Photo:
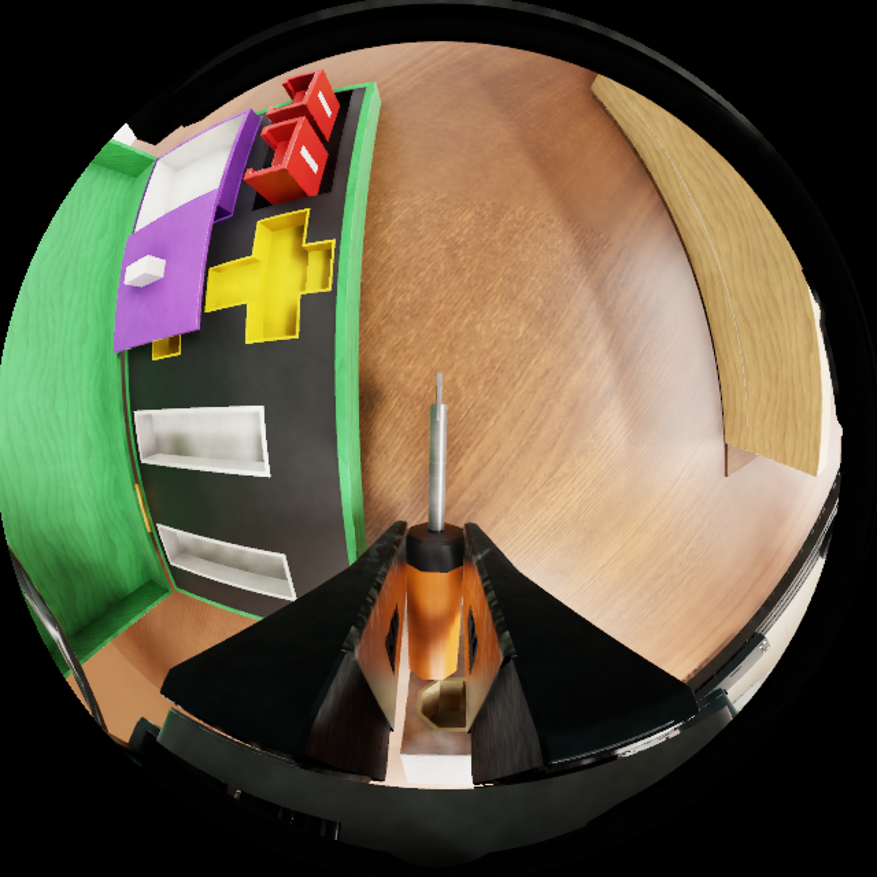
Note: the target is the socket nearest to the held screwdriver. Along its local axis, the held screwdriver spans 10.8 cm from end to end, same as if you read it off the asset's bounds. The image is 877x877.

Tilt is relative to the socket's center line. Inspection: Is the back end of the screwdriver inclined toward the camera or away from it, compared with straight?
The back end is inclined 8° away from the camera.
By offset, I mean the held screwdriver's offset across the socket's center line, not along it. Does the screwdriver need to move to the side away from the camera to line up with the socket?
No
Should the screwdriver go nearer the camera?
Yes
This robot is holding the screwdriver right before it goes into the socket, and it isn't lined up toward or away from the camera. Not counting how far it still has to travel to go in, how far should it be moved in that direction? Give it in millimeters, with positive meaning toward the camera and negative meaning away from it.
+17 mm
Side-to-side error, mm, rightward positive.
-8 mm
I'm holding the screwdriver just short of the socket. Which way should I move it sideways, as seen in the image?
Right.
